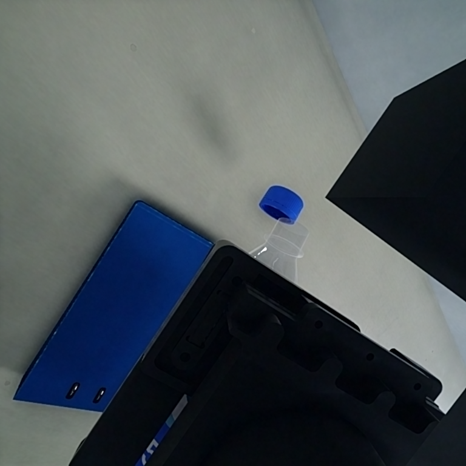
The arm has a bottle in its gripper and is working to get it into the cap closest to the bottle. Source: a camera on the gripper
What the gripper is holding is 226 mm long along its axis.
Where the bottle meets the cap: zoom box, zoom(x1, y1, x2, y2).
zoom(240, 180, 360, 300)
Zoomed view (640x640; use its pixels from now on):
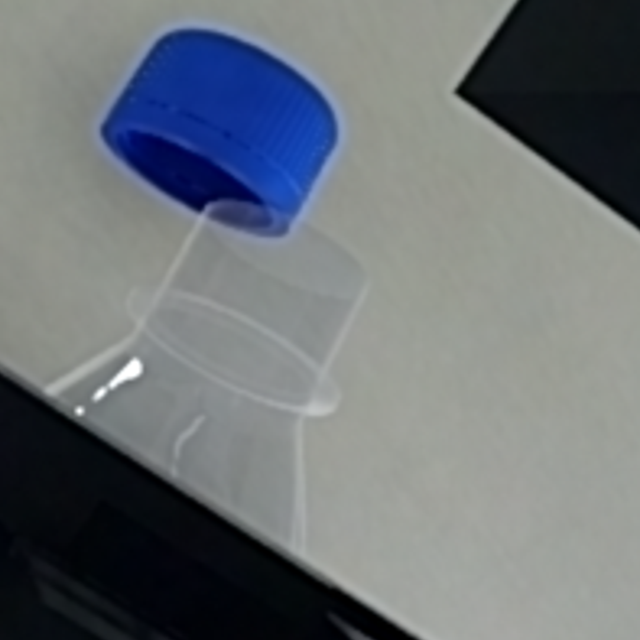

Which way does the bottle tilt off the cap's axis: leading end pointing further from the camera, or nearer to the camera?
Further

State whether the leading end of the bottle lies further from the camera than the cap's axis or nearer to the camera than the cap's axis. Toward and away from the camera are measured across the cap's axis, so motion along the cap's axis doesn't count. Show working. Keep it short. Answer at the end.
Leading end at (284,249), cap at (192,180)
Gap along the axis ≈ 3.4 mm
Pushed straight in, it lands at (296,229)
Its miss has a component of 7.3 px nearer to the camera
Scale that way ≈ 1.88 px/mm
Offset = 7.3 / 1.88 = 3.9 mm
So: Nearer

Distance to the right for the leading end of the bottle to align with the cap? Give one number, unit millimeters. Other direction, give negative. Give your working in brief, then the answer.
Leading end at (284,249), cap at (192,180)
Gap along the axis ≈ 3.4 mm
Pushed straight in, it lands at (296,229)
Its miss has a component of 114.3 px to the right
Scale that way ≈ 7.02 px/mm
Offset = 114.3 / 7.02 = 16.3 mm
So: -16.3

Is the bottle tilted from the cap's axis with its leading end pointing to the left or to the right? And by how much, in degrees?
Left, 2 deg

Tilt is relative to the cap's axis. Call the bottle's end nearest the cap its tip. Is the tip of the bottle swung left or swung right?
It's swung left.

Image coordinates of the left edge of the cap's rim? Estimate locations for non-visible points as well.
(115,137)
